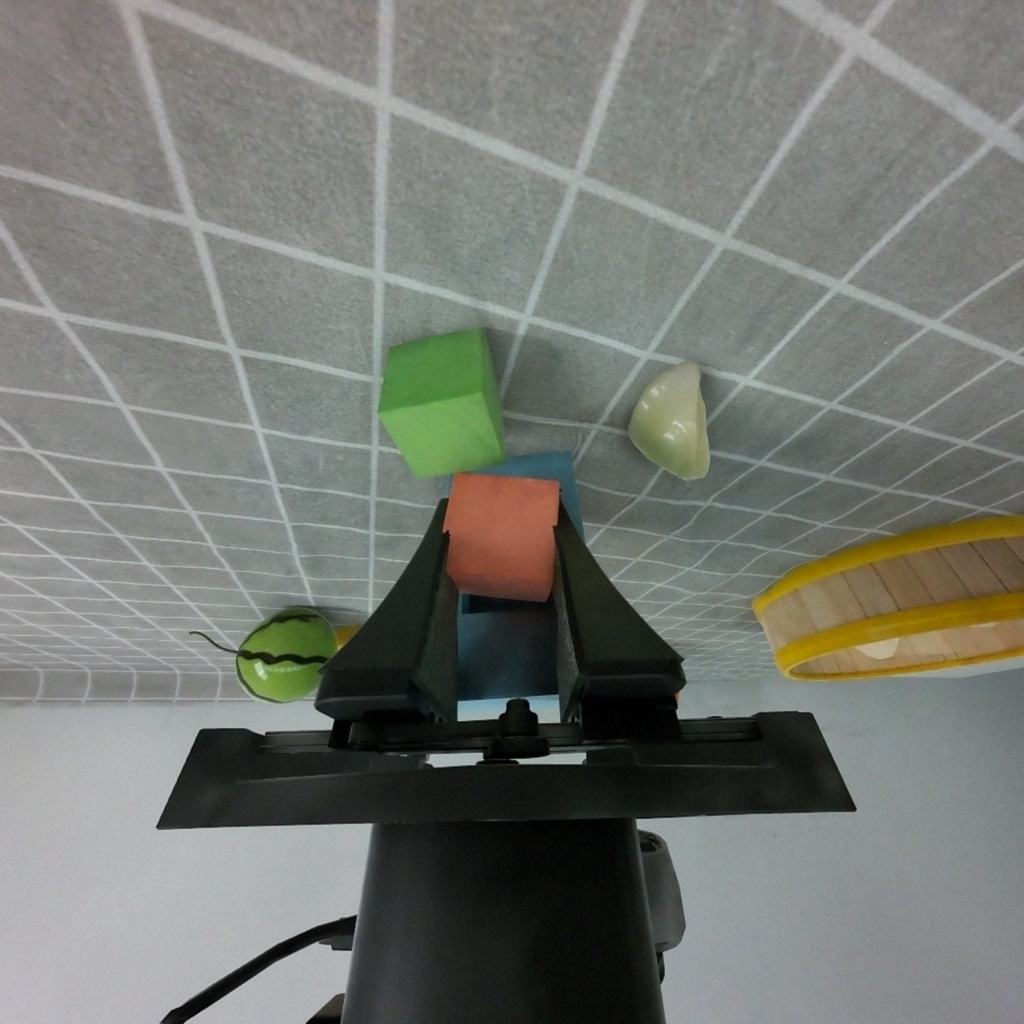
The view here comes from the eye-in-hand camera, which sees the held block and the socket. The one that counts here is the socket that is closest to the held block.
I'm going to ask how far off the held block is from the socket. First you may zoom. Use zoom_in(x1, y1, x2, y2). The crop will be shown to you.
zoom_in(390, 400, 610, 620)
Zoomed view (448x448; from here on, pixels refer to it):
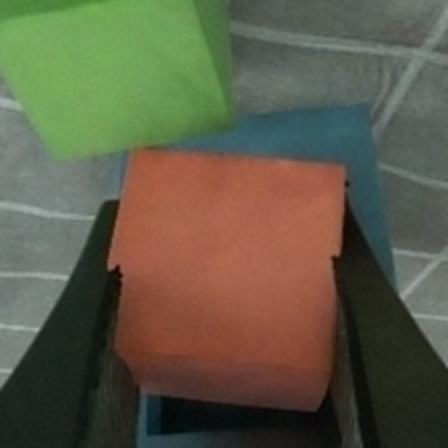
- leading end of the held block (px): (233,315)
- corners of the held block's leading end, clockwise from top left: (157,227), (330,243), (318,413), (130,393)
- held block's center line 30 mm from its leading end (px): (226,261)
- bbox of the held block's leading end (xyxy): [130, 227, 330, 413]
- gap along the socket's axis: 6.0 mm
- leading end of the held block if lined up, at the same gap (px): (234,327)
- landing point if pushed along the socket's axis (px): (239,329)
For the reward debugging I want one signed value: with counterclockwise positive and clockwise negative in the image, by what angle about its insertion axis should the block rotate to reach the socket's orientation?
9°
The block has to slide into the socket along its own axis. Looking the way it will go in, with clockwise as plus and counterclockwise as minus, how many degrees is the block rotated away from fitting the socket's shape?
+9°
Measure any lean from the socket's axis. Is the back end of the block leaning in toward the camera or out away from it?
toward
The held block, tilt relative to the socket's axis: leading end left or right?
left
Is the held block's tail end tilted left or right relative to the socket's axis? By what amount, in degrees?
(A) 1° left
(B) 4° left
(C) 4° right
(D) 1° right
C
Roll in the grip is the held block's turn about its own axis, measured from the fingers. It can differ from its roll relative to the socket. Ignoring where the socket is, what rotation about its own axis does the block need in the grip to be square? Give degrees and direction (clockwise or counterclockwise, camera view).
8° counterclockwise
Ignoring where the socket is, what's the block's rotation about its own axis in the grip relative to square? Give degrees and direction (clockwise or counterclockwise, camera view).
8° clockwise
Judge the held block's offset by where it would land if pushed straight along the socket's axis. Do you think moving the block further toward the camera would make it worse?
No
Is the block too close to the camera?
No.
